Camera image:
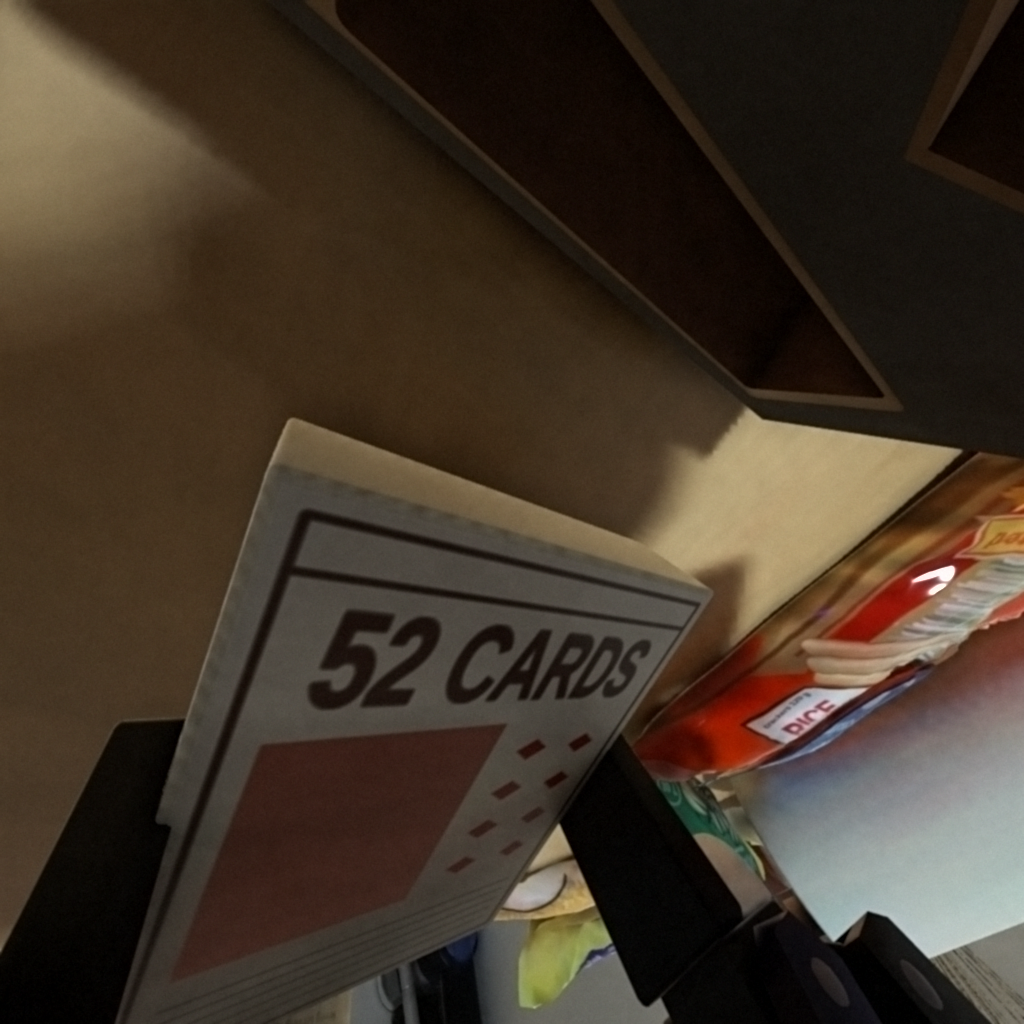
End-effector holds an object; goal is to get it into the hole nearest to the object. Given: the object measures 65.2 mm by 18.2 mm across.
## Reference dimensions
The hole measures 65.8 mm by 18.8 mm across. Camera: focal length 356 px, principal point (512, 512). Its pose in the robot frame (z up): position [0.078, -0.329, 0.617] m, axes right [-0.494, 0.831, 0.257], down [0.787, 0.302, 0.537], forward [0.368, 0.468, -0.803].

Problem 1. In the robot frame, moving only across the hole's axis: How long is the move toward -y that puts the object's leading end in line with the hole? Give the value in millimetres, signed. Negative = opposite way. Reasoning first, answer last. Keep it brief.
Move to the right ≈ -2.5 mm, along [-0.11, 0.84, 0.54]
Move away from the viewer ≈ -6.6 mm, along [0.17, 0.55, -0.82]
y: -2.5 × 0.84 + -6.6 × 0.55 = -5.7 mm
Final answer: 5.7

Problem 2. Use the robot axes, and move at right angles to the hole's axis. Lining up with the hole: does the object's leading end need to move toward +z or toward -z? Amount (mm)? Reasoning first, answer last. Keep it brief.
Move to the right ≈ -2.5 mm, along [-0.11, 0.84, 0.54]
Move away from the viewer ≈ -6.6 mm, along [0.17, 0.55, -0.82]
z: -2.5 × 0.54 + -6.6 × -0.82 = 4.1 mm
Final answer: 4.1 mm +z

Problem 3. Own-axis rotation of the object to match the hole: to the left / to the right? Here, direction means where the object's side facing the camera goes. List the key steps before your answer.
Across its leading end, its midline runs from (280, 433) to (674, 564)
Matched to the hole, that would run from (286, 426) to (688, 574)
So it's rolled about 6° to the right
Final answer: Left

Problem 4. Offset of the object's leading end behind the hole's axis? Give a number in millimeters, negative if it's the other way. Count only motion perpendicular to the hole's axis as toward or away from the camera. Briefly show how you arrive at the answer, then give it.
Leading end at (549, 522), hole at (666, 247)
Gap along the axis ≈ 32.7 mm
Pushed straight in, it lands at (671, 287)
Its miss has a component of 34.7 px away from the viewer
Scale that way ≈ 5.24 px/mm
Offset = 34.7 / 5.24 = 6.6 mm
Final answer: 6.6

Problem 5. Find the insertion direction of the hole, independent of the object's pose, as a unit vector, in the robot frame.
[-0.98, 0.00, -0.20]

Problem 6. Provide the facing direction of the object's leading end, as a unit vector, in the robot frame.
[-0.98, 0.00, -0.19]

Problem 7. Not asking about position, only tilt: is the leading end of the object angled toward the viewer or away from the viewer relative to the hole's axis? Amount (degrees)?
1° toward

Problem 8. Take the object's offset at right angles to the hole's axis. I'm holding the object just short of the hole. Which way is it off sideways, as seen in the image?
Right.

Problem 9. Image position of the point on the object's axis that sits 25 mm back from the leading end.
(475, 663)

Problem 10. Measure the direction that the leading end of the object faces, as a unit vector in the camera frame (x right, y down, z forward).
[0.44, -0.87, -0.21]
